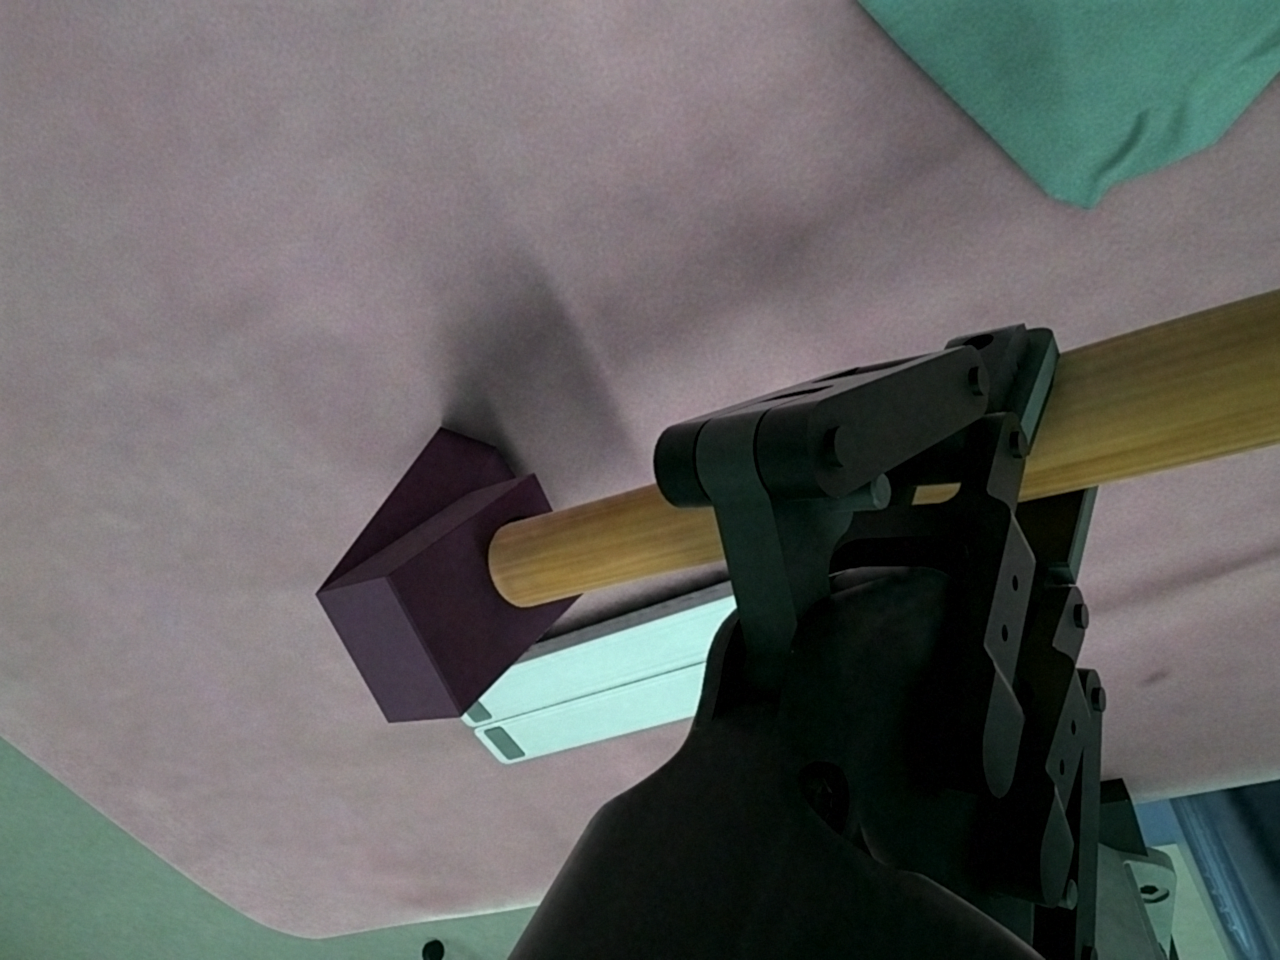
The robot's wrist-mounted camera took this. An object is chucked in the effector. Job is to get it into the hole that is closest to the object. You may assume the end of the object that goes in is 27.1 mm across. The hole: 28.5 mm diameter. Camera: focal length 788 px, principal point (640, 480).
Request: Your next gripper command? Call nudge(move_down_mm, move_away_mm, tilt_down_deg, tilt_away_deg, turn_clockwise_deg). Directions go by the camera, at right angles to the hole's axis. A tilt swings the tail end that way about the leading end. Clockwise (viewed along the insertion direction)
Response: nudge(-2.1, 13.8, 1, -4, 0)
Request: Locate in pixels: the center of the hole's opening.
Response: (526, 556)
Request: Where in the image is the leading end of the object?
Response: (515, 565)
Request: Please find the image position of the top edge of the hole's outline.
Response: (517, 515)
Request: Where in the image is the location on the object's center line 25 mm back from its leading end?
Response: (576, 549)
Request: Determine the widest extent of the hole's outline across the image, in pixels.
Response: 84
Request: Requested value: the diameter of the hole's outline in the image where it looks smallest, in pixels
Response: 58
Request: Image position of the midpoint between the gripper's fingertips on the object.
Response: (1022, 425)
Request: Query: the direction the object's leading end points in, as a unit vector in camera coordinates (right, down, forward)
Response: [-0.83, 0.25, 0.50]
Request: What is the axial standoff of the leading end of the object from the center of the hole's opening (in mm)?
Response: 7
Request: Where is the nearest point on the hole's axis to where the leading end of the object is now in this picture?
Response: (542, 553)
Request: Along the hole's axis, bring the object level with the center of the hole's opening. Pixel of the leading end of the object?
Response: (499, 569)
